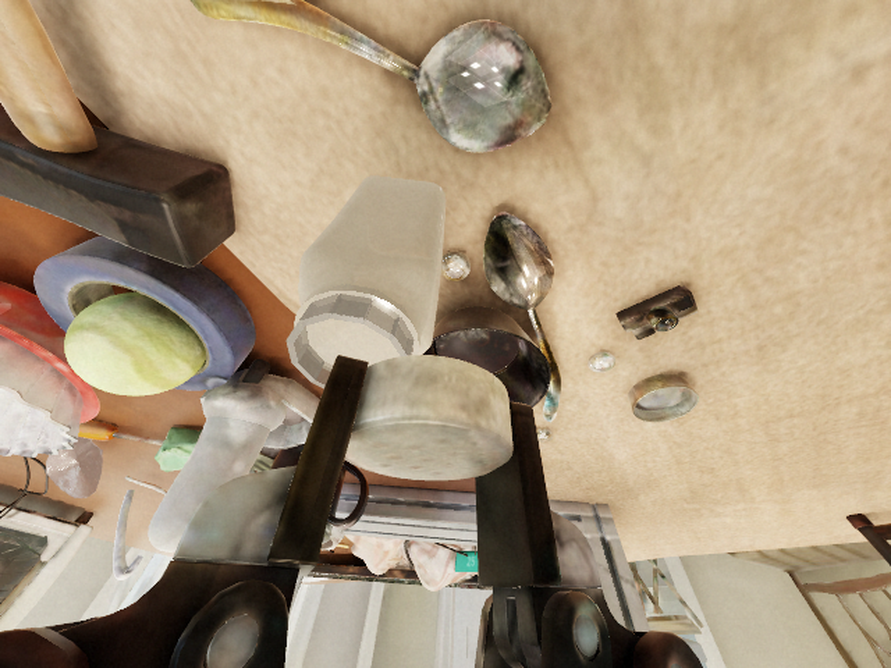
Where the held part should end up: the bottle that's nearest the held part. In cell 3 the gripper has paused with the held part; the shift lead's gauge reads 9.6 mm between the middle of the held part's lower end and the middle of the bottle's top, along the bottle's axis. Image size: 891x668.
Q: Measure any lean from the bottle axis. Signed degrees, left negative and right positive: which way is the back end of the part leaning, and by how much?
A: +3.5°
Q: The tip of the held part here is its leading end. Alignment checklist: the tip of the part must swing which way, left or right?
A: right
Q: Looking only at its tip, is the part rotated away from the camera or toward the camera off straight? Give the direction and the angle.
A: Toward the camera, 8.6°
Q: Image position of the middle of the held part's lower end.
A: (429, 397)
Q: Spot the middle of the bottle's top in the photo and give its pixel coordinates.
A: (349, 361)
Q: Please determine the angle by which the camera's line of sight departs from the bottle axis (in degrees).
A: 50.4°
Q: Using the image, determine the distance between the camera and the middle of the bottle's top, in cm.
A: 9.3 cm
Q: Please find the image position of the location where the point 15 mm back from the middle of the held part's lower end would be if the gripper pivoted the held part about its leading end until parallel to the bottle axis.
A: (423, 450)
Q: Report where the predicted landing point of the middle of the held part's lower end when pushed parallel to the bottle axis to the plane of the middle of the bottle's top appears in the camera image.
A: (432, 370)
